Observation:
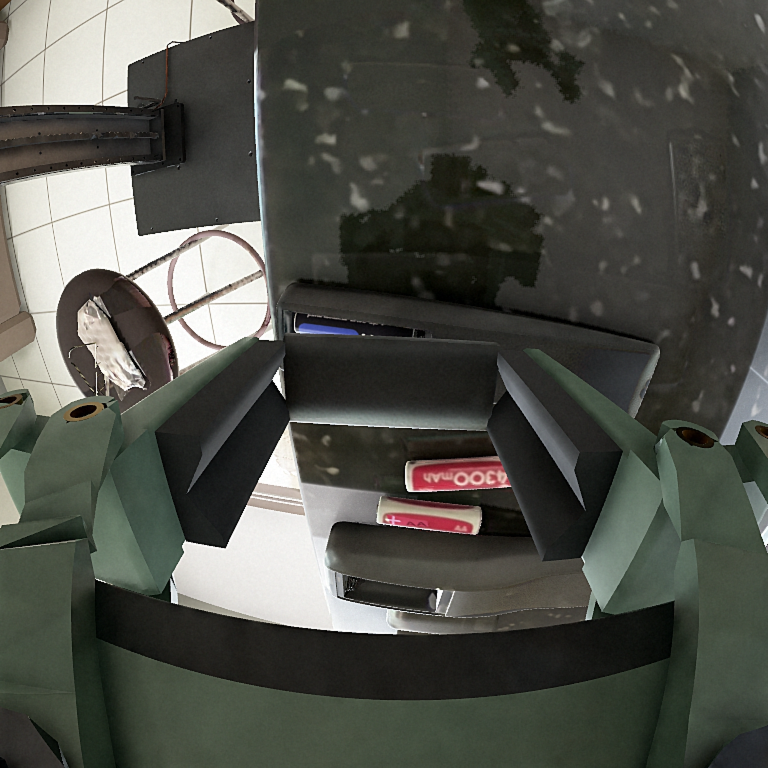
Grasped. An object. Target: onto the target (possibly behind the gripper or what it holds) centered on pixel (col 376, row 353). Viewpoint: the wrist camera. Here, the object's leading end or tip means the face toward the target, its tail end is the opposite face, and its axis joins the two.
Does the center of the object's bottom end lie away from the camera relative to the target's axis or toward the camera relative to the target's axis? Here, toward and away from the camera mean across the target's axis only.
Toward

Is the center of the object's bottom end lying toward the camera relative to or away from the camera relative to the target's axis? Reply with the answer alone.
Toward

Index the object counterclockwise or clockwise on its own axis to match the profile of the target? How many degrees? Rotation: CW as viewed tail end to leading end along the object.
Clockwise, 4 degrees

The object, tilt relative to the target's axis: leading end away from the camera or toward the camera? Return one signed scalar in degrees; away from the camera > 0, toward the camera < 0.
10

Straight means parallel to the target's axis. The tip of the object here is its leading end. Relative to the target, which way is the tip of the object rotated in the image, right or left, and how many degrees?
Left, 4 degrees

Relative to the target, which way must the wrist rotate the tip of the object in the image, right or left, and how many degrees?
Right, 4 degrees

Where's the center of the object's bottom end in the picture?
x=390, y=382

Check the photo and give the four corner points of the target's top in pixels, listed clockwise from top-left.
x=275, y=301, x=492, y=332, x=475, y=404, x=277, y=372

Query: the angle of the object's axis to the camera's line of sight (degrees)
22 degrees

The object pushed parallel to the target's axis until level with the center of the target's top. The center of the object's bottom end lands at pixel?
x=405, y=330
